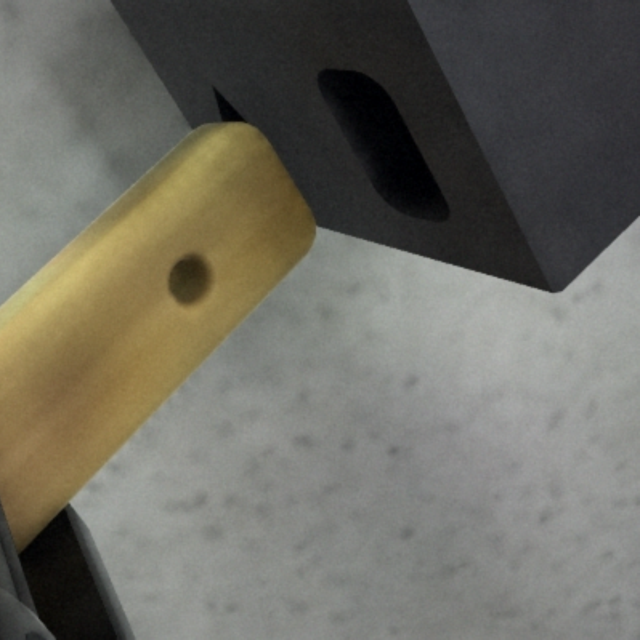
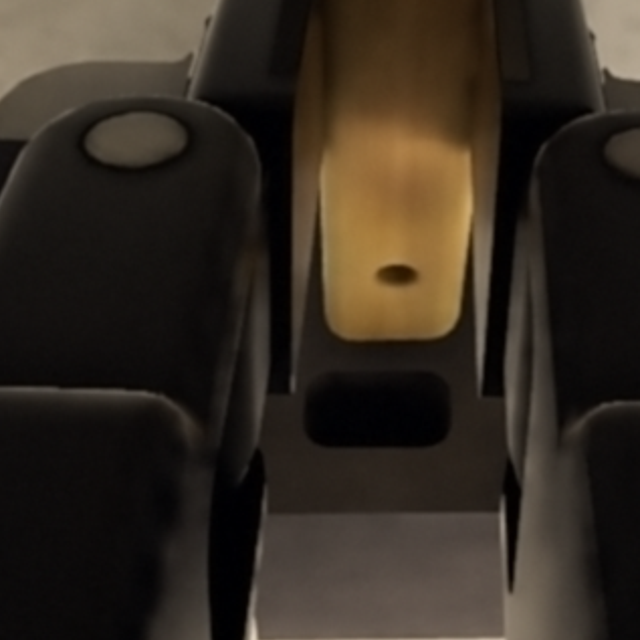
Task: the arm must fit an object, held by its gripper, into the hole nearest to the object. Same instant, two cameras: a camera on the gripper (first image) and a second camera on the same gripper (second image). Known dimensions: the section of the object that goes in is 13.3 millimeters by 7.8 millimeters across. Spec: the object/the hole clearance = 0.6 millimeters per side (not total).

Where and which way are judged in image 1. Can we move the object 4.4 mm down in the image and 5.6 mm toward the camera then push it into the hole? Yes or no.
No. Swing the object's back end 2.7° up in the image and 7.0° away from the camera, pivoting on its leading end. Turn it 2.0° clockwise, as seen from its back end. Then make that move, and slide it straight in.
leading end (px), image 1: [271, 172]
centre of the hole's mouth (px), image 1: [383, 147]
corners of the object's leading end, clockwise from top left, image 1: [208, 112], [262, 109], [336, 232], [280, 227]
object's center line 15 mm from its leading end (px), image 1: [145, 295]
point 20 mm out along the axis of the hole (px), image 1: [193, 318]
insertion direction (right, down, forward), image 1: [0.73, -0.65, 0.18]
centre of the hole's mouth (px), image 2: [377, 408]
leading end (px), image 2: [391, 314]
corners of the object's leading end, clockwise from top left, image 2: [330, 284], [450, 281], [454, 345], [330, 348]
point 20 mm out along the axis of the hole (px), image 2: [378, 276]
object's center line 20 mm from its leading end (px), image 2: [396, 196]
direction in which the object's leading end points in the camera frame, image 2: [-0.06, 0.66, 0.75]
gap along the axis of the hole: 5.9 mm
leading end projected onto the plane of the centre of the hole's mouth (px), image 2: [391, 350]
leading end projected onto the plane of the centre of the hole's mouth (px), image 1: [323, 126]
